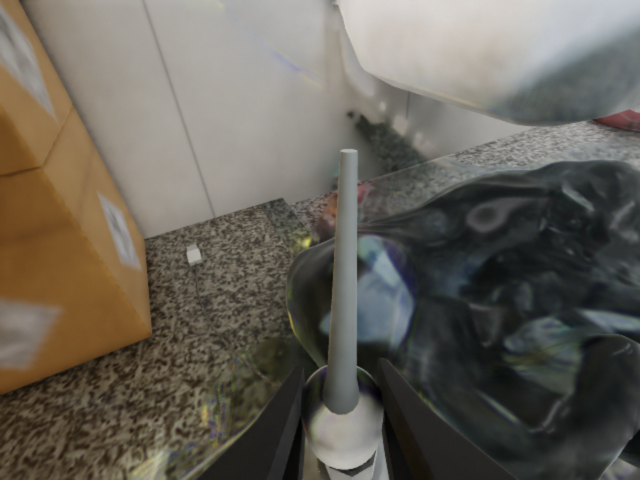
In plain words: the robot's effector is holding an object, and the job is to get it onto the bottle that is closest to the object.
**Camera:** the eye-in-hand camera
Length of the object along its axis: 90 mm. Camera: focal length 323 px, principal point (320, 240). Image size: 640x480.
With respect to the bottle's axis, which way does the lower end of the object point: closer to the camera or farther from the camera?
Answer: Farther
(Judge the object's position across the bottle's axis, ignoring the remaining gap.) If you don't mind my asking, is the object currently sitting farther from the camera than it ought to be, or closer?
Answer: farther
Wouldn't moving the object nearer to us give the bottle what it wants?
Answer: Yes
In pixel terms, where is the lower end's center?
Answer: (342, 424)
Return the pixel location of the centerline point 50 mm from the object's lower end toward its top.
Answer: (337, 345)
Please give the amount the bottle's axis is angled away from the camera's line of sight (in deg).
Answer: 19°
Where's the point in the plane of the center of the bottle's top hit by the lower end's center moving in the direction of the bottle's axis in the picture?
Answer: (343, 434)
